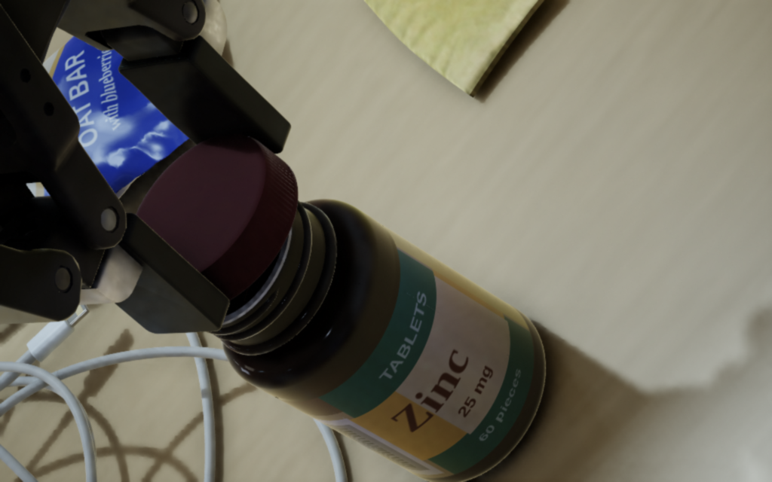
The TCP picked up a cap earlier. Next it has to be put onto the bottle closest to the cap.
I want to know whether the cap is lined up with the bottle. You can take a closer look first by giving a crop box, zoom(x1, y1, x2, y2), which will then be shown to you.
zoom(40, 90, 340, 390)
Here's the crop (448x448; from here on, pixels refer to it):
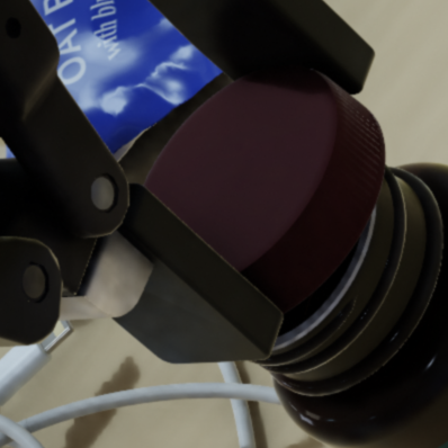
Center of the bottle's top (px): (286, 243)
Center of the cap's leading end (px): (278, 214)
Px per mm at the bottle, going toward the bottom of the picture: 6.7
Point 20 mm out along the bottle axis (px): (193, 188)
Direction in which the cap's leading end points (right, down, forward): [0.60, 0.52, 0.60]
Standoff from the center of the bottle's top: 4.3 mm
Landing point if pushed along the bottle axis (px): (298, 226)
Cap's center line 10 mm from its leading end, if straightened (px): (231, 186)
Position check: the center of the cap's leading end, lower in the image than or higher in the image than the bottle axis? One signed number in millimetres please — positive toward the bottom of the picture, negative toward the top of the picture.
-3.1
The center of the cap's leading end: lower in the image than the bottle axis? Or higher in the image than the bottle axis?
Higher
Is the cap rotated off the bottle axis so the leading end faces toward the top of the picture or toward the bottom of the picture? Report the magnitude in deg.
7° down
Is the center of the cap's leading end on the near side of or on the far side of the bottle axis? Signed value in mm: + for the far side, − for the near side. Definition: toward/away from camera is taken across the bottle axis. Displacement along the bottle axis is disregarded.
-0.3
